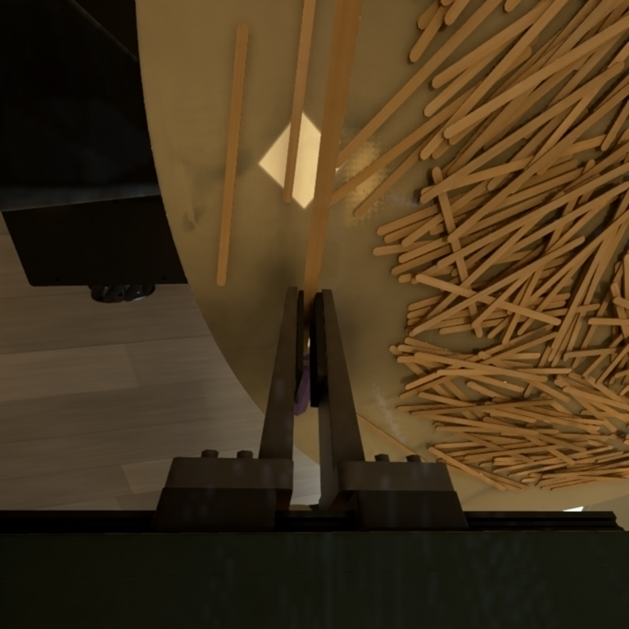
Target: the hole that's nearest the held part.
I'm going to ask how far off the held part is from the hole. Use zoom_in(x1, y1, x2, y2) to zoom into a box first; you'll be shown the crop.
zoom_in(240, 290, 340, 390)
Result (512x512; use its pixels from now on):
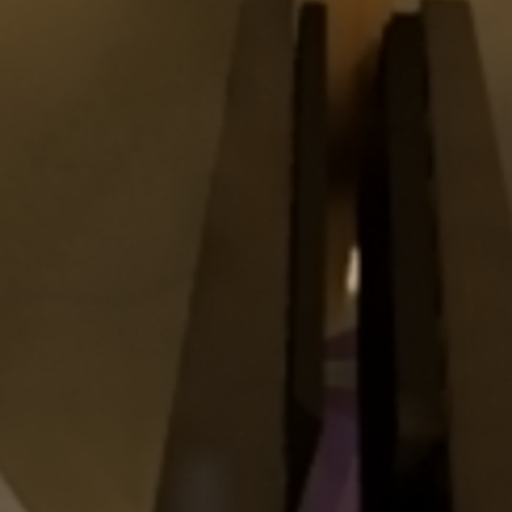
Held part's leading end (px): (315, 316)
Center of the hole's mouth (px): (360, 374)
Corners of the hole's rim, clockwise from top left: (327, 362), (391, 366), (393, 386), (328, 383)
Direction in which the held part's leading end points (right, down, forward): [-0.12, 0.70, 0.70]
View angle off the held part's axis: 38°
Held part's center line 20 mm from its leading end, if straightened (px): (350, 182)
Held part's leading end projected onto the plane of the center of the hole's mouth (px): (298, 380)
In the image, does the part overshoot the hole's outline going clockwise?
Yes.
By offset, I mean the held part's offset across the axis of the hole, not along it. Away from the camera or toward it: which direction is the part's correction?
Away from the camera.
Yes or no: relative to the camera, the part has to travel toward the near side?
No
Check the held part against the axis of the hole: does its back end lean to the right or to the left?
Left
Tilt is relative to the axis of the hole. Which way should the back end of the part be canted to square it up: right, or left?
It should be canted right.
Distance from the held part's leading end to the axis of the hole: 7 mm
